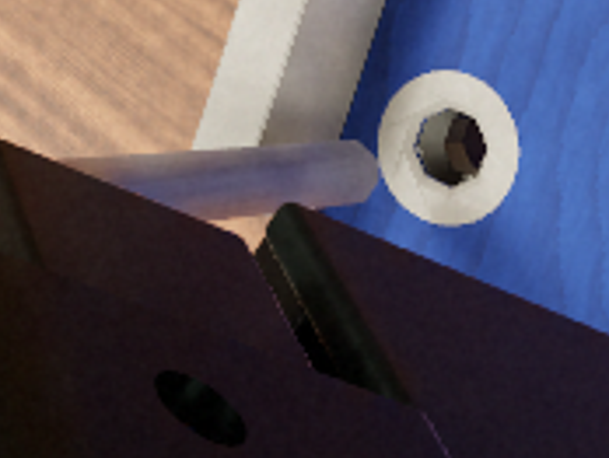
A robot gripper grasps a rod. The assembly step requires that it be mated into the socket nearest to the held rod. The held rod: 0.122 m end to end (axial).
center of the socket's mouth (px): (446, 147)
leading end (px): (367, 170)
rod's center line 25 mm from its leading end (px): (266, 180)
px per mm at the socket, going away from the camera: 7.8
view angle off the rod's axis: 25.1 degrees
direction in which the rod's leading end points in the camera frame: [0.47, 0.12, 0.87]
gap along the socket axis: 9.7 mm
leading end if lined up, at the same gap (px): (412, 152)
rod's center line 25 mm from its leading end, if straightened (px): (263, 185)

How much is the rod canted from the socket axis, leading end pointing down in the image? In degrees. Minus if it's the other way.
1.0

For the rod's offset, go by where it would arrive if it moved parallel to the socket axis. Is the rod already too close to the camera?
No

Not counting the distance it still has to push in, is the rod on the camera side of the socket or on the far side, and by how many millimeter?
On the far side, 6.0 mm.
